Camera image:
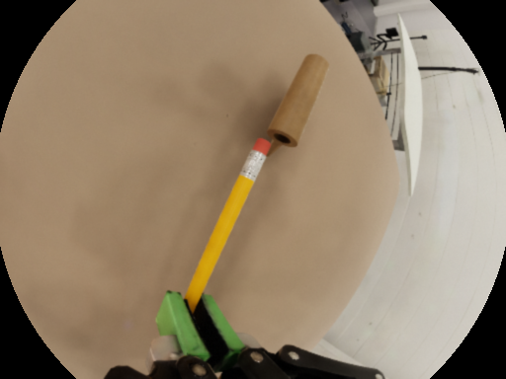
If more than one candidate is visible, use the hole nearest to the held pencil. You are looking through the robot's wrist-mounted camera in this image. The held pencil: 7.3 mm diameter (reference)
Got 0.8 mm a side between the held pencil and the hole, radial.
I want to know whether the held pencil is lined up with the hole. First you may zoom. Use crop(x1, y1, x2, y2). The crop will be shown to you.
crop(210, 100, 330, 220)
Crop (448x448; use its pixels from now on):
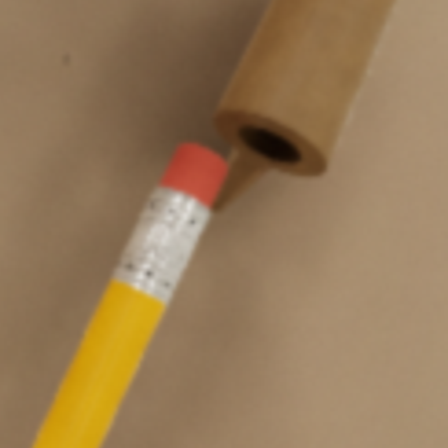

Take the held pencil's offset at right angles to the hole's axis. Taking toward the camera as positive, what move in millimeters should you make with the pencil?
-4 mm

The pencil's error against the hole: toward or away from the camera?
Toward

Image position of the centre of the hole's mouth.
(269, 145)

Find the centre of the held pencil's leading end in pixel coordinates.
(204, 155)

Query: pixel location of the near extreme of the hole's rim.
(276, 133)

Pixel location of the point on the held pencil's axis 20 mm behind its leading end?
(132, 305)

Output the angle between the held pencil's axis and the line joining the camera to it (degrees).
71

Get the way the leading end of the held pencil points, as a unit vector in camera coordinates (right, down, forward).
[0.42, -0.90, 0.06]

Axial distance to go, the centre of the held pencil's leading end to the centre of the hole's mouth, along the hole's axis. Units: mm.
6 mm

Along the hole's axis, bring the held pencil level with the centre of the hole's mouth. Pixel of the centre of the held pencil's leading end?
(225, 112)
